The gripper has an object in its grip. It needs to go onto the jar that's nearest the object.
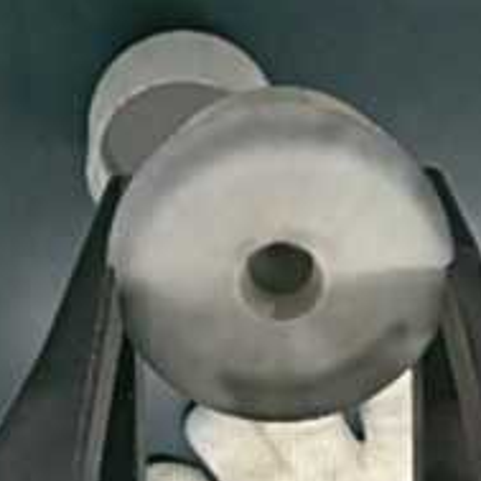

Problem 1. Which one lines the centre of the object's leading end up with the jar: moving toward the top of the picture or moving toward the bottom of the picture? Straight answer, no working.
Up

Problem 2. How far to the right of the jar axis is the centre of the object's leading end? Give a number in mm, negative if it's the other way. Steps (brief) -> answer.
Leading end at (278, 215), jar at (183, 173)
Gap along the axis ≈ 33.0 mm
Pushed straight on, it lands at (260, 177)
Its miss has a component of 76.8 px to the right
Scale that way ≈ 4.2 px/mm
Offset = 76.8 / 4.2 = 18.3 mm
Answer: 18.3

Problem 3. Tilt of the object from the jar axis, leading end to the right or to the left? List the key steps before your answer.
Leading end at (278, 215)
30 mm back along its center line: (280, 267)
If it were straight, that would be at (306, 269)
The difference has a component of 25.4 px to the left
At about 6.63 px/mm, that's 25.4 / 6.63 = 3.8 mm
Its rear end leans asin(3.8 / 30) = 7° that way, so its leading end points to the right
Answer: Right

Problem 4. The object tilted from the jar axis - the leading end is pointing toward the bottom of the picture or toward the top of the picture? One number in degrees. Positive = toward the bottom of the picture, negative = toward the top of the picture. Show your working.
Leading end at (278, 215)
30 mm back along its center line: (280, 267)
If it were straight, that would be at (306, 269)
The difference has a component of 2.3 px toward the top of the picture
At about 6.19 px/mm, that's 2.3 / 6.19 = 0.4 mm
Its rear end leans asin(0.4 / 30) = 1° that way, so its leading end points toward the bottom of the picture
Answer: 1
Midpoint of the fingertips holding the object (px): (278, 193)
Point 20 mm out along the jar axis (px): (183, 193)
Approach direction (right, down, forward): [-0.16, -0.07, 0.98]
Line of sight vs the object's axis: 15 deg
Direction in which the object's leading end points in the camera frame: [-0.03, -0.06, 1.00]
